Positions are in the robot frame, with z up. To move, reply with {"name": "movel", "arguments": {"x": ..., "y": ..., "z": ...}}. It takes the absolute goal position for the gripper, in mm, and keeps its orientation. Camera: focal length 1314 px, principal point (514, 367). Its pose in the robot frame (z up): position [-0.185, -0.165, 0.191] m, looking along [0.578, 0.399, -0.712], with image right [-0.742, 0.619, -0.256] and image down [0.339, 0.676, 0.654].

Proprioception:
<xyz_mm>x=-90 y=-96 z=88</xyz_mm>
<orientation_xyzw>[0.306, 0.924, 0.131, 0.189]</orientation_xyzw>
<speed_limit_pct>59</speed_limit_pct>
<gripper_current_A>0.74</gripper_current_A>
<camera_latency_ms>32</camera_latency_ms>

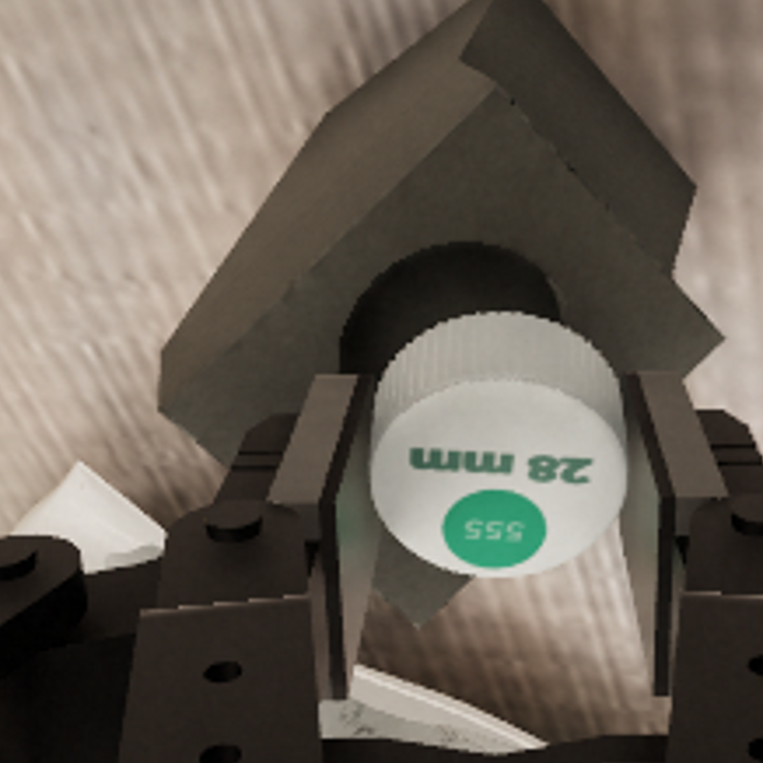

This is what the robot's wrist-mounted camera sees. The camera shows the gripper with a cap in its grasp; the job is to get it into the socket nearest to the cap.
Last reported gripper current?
0.74 A

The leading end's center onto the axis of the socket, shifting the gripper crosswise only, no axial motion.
{"name": "movel", "arguments": {"x": -90, "y": -99, "z": 88}}

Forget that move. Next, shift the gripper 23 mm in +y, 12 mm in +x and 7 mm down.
{"name": "movel", "arguments": {"x": -78, "y": -73, "z": 81}}
